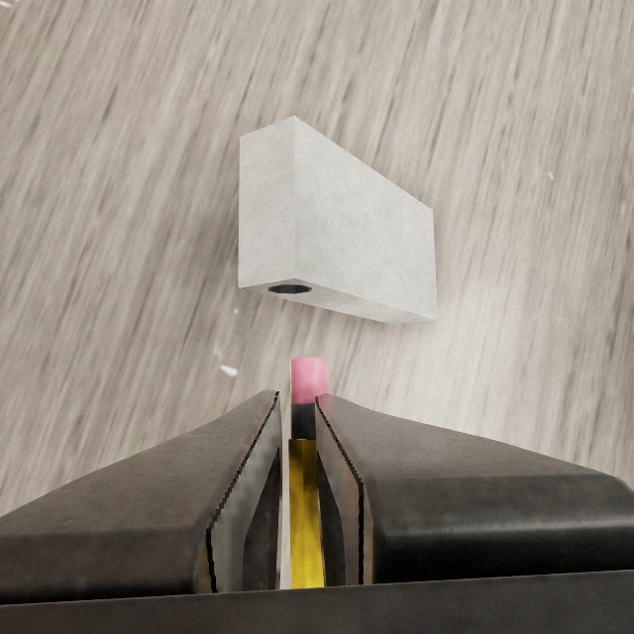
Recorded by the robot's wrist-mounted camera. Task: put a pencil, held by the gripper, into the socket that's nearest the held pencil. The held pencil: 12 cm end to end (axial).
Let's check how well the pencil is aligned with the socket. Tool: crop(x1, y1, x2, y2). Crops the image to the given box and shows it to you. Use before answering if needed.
crop(180, 220, 500, 540)
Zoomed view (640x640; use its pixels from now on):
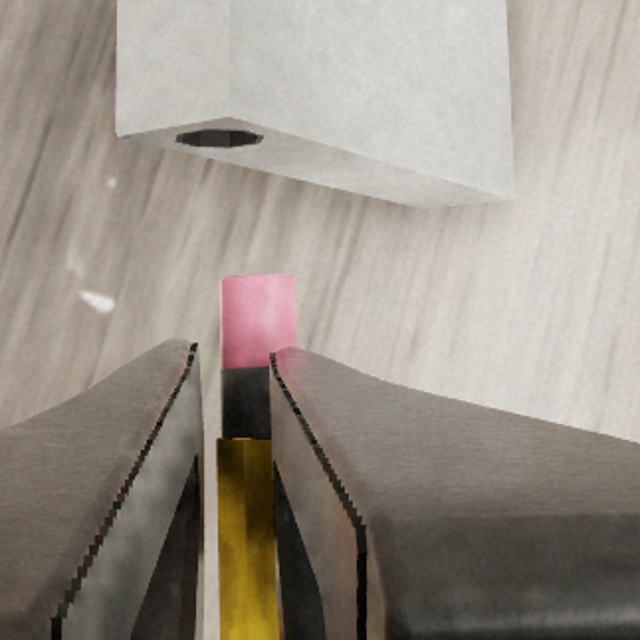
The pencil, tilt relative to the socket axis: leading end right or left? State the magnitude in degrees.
1 degree left
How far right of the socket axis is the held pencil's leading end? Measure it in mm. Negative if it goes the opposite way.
3.9
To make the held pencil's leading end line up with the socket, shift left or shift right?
Left
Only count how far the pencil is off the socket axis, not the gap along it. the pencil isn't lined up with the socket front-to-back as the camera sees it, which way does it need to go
back, away from the camera
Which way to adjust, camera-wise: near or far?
Far.
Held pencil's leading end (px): [256, 277]
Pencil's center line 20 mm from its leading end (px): [261, 476]
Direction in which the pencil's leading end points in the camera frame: [-0.03, -0.98, 0.17]
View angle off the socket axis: 78 degrees
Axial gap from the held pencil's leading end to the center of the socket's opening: 16.3 mm
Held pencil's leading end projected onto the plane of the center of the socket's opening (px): [255, 122]
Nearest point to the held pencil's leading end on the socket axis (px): [219, 283]
